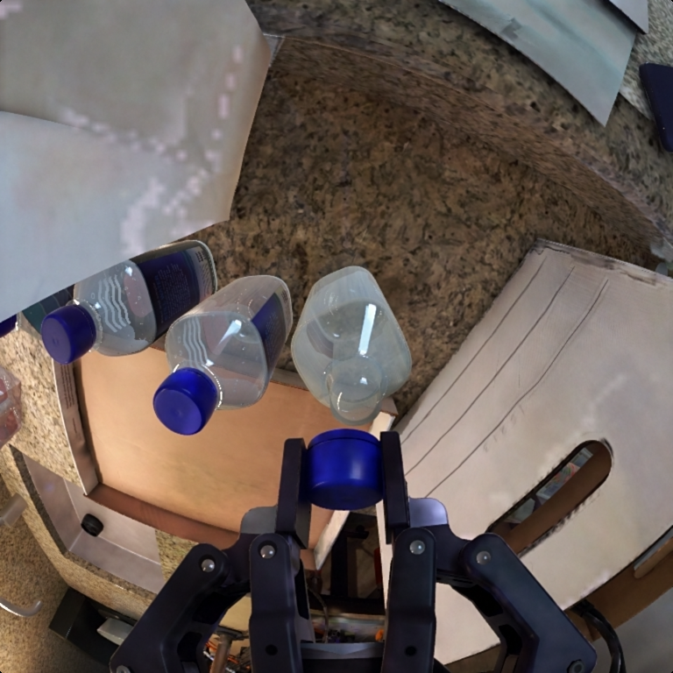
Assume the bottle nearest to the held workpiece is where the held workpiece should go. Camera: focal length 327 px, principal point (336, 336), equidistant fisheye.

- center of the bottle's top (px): (356, 405)
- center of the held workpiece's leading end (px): (344, 447)
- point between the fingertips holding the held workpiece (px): (343, 447)
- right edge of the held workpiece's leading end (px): (381, 445)
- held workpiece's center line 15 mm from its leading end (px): (345, 482)
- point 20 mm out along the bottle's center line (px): (358, 433)
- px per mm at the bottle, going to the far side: 1.9
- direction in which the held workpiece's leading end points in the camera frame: [0.00, -0.65, 0.76]
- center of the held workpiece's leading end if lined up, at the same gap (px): (358, 439)
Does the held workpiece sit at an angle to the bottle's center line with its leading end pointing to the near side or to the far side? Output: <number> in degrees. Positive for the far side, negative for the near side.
-19
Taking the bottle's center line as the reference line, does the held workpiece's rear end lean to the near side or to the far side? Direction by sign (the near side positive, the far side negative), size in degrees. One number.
-19
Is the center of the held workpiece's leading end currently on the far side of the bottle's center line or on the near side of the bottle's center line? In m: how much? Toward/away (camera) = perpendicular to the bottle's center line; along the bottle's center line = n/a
0.0040 m to the far side
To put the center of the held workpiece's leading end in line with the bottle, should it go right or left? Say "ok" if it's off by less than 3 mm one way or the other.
right
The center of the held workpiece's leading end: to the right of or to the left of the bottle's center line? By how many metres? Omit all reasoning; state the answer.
0.0054 m left
